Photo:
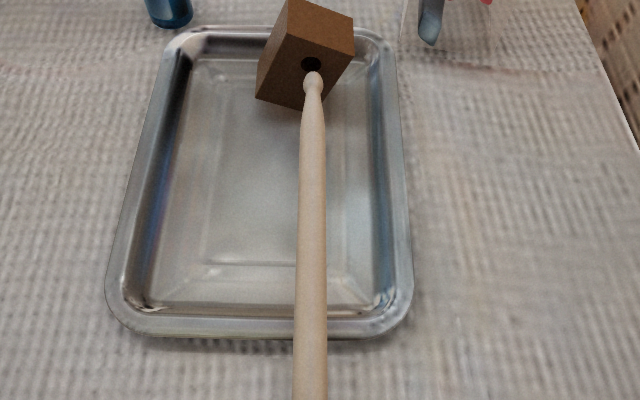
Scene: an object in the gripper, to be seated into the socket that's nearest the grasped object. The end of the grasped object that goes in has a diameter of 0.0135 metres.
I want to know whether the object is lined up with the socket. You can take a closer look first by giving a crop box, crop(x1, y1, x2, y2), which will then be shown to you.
crop(260, 40, 360, 140)
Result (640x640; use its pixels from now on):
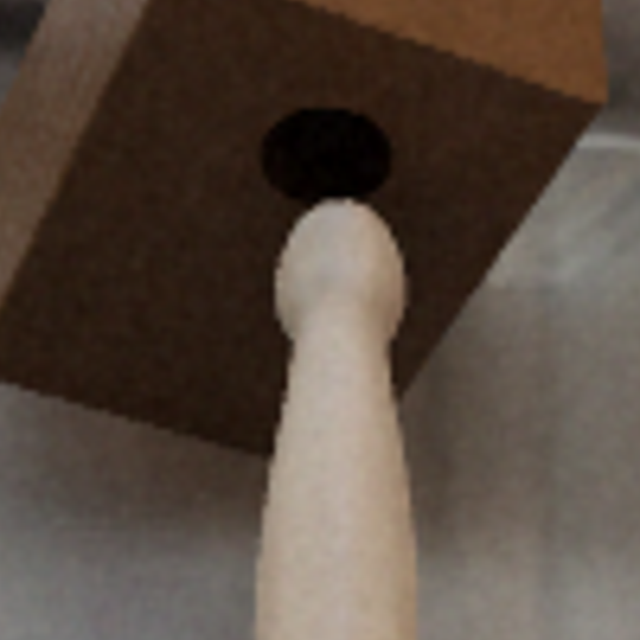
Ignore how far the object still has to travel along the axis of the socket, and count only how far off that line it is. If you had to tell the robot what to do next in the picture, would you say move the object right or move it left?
I'd say move it left.
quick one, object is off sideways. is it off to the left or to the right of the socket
to the right
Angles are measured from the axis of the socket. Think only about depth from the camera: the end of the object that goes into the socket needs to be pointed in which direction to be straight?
Toward the camera
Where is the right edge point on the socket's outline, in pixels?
[394, 158]
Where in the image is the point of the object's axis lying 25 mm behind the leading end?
[339, 383]
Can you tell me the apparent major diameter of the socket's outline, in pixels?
135
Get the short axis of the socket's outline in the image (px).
99
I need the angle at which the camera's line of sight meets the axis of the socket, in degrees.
45
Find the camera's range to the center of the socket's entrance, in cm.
33.0 cm
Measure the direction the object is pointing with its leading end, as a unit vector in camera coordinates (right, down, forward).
[0.00, -0.83, 0.56]
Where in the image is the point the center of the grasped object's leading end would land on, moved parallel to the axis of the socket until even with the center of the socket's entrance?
[341, 160]
